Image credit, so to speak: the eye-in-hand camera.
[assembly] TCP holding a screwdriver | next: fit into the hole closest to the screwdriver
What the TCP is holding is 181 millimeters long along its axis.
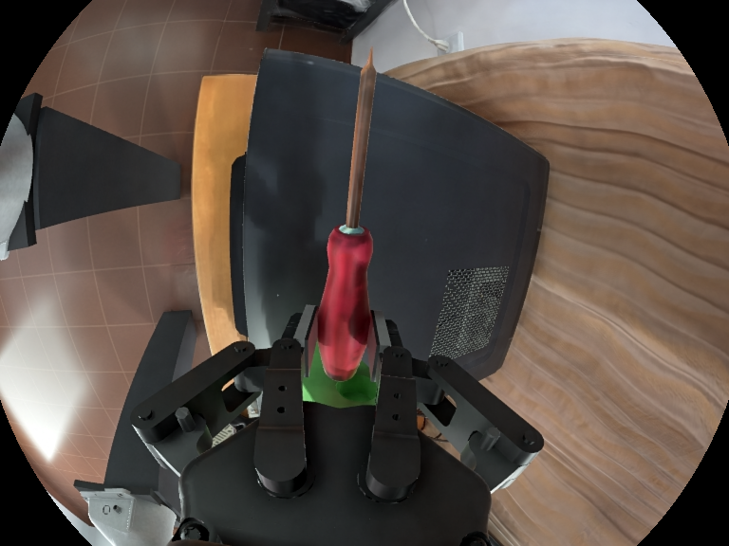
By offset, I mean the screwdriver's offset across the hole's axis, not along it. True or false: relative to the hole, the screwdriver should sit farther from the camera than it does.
False
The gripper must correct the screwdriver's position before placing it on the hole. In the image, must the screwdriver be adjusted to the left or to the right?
To the right
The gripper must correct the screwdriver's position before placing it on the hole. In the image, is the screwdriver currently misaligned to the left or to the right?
To the left
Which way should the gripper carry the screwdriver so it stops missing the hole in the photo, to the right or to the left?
It should carry it to the right.
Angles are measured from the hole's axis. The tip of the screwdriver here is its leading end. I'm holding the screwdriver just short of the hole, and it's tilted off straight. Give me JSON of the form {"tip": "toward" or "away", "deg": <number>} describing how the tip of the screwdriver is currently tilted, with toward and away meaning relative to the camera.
{"tip": "away", "deg": 14}
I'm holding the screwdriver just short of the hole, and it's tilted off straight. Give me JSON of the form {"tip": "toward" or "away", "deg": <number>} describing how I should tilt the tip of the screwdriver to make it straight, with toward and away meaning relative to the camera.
{"tip": "toward", "deg": 14}
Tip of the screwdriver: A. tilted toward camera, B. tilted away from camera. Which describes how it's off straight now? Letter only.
B
